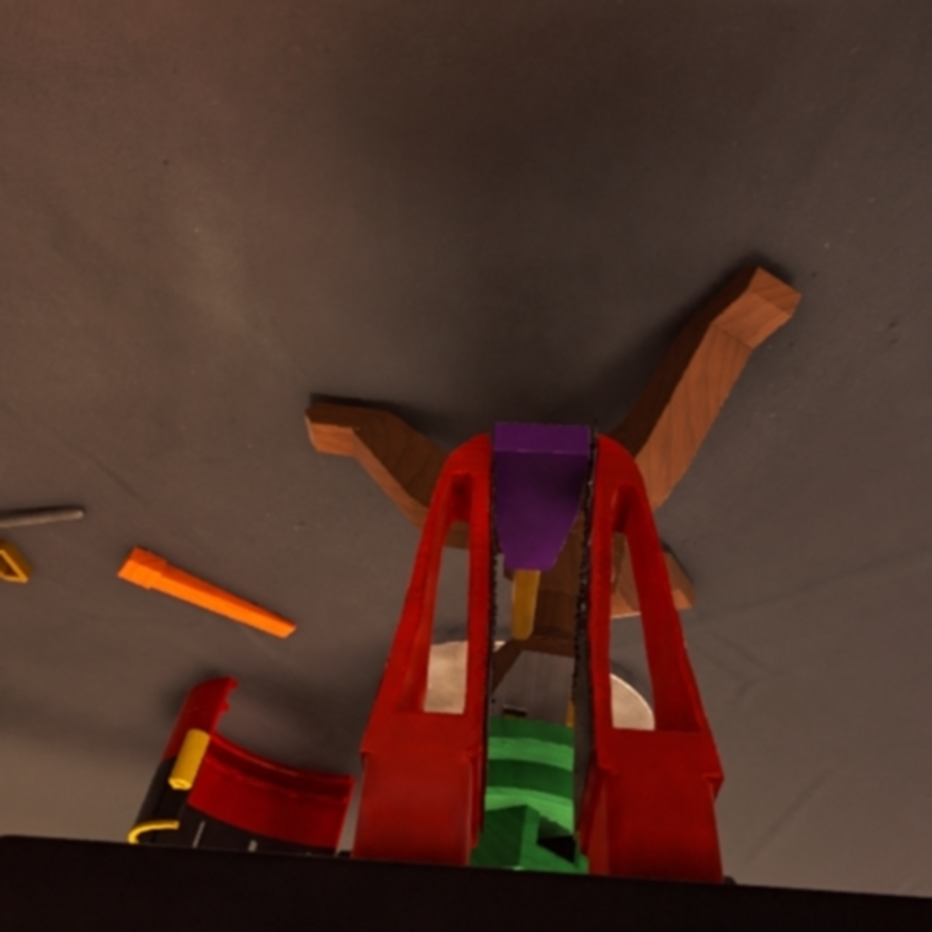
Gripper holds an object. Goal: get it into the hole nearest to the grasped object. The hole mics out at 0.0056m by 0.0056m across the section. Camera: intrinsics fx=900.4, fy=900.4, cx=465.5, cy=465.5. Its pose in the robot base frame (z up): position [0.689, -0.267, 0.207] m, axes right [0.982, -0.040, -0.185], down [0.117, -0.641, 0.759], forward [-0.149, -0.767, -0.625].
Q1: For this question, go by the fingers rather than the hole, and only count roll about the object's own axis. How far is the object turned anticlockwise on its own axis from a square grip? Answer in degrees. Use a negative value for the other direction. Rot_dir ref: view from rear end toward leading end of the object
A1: +1
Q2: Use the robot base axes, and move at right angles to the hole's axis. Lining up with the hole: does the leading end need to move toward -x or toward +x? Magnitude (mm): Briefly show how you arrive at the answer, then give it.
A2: Move to the right ≈ -0.2 mm, along [1.00, -0.03, -0.09]
Move away from the viewer ≈ -8.0 mm, along [-0.09, 0.00, -1.00]
x: -0.2 × 1.0 + -8.0 × -0.09 = 0.5 mm
Answer: +x, 0.5 mm
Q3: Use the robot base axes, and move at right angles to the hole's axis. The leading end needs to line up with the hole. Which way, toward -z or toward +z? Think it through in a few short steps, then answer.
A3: Move to the right ≈ -0.2 mm, along [1.00, -0.03, -0.09]
Move away from the viewer ≈ -8.0 mm, along [-0.09, 0.00, -1.00]
z: -0.2 × -0.09 + -8.0 × -1.0 = 8.0 mm
Answer: +z
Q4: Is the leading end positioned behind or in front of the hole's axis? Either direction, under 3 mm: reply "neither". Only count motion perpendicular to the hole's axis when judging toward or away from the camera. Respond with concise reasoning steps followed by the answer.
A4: Leading end at (520, 631), hole at (513, 719)
Gap along the axis ≈ 30.9 mm
Pushed straight in, it lands at (516, 690)
Its miss has a component of 29.3 px away from the viewer
Scale that way ≈ 3.65 px/mm
Offset = 29.3 / 3.65 = 8.0 mm
Answer: behind
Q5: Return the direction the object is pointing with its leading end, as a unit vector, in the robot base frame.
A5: [-0.05, -1.00, -0.06]
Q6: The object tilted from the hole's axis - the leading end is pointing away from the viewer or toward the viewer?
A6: away
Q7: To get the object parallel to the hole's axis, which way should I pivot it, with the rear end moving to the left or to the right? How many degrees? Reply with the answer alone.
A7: left, 1°
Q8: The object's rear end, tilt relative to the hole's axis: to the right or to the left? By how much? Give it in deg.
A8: right, 1°
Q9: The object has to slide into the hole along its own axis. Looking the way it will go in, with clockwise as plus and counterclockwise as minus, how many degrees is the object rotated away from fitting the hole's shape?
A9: -7°
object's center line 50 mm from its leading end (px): (533, 515)
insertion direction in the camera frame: [0.01, 0.64, 0.77]
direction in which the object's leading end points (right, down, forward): [0.00, 0.58, 0.81]
